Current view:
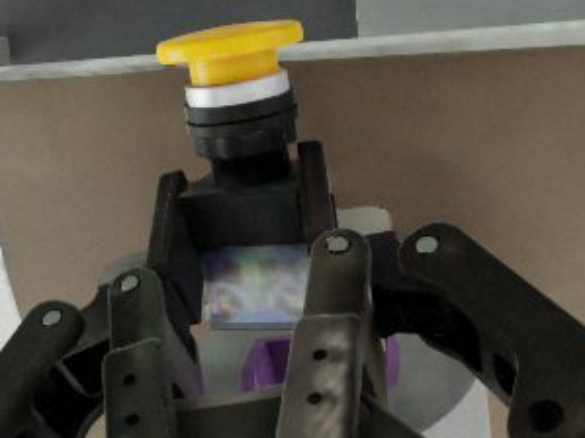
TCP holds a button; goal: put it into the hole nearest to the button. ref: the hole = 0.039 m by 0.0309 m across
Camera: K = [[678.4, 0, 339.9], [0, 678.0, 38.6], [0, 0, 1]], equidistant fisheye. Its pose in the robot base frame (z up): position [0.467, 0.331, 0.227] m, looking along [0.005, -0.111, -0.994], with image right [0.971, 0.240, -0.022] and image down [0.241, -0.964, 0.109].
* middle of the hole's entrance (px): [320, 361]
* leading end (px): [278, 306]
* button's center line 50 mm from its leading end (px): [245, 134]
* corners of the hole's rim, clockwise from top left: [258, 342], [382, 324], [392, 379], [249, 399]
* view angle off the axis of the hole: 58°
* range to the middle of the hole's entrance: 20.3 cm
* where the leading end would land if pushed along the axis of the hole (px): [293, 366]

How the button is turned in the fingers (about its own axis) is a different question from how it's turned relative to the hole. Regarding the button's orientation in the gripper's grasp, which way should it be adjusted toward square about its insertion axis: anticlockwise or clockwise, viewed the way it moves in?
Anticlockwise

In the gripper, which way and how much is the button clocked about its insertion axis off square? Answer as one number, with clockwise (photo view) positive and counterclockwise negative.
12°

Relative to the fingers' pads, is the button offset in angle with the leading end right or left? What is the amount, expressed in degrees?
left, 5°

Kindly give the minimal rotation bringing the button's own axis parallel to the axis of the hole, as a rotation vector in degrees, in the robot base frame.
[2, 1, 1]

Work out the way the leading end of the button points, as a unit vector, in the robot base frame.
[0.38, -0.92, 0.03]

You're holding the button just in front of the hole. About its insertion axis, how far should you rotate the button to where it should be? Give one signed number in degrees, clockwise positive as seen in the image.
-13°

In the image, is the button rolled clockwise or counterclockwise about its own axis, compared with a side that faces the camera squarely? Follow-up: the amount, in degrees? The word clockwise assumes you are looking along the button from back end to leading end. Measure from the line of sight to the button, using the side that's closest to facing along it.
clockwise, 22°
